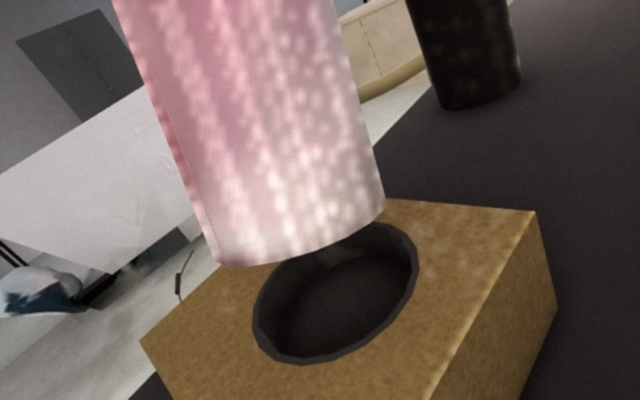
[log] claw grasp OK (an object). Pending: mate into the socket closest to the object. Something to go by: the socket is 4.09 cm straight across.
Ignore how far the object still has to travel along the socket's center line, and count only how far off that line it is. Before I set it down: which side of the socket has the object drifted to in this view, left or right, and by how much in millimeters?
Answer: Right, 1.1 millimeters

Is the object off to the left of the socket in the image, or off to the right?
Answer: It's off to the right.

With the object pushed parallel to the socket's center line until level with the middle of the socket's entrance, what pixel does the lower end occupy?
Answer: [331, 274]

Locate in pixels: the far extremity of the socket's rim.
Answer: [307, 244]

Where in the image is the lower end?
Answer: [299, 222]

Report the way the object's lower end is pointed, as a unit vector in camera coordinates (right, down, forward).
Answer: [0.29, 0.93, 0.23]

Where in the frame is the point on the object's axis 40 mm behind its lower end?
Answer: [240, 43]

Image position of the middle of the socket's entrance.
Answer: [330, 280]

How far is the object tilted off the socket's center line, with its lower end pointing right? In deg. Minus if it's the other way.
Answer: -13

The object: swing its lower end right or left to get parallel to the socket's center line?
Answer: right

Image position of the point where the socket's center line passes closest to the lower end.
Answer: [296, 228]

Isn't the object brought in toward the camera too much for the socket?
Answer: No

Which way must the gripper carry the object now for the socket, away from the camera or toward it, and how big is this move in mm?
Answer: Toward the camera, 1.8 mm.

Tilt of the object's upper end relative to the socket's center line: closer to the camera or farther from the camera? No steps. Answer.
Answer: farther

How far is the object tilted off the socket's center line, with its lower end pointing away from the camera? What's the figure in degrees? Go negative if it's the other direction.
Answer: -11

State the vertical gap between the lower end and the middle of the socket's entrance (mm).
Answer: 17.4 mm
